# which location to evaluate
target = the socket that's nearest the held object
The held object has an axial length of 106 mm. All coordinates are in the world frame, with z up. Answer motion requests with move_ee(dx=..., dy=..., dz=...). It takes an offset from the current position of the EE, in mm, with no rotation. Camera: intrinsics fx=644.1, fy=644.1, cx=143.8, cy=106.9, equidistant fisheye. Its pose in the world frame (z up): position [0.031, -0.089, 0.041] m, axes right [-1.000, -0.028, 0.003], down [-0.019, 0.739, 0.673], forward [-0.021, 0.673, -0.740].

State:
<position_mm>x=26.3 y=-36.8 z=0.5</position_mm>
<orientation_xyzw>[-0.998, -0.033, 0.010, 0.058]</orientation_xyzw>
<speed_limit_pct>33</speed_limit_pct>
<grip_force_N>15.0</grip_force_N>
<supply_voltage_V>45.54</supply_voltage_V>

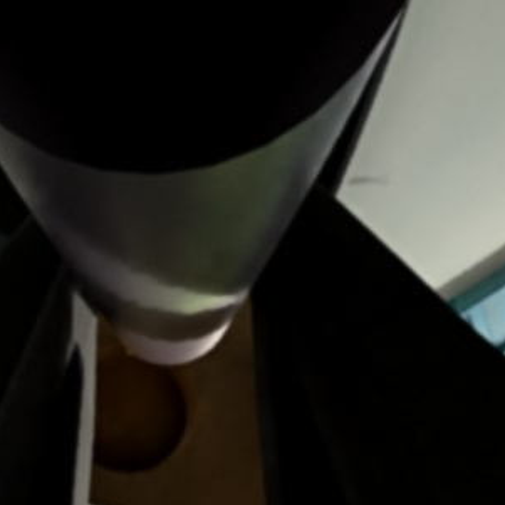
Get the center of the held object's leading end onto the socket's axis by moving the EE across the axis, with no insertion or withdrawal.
move_ee(dx=4.6, dy=2.7, dz=12.7)
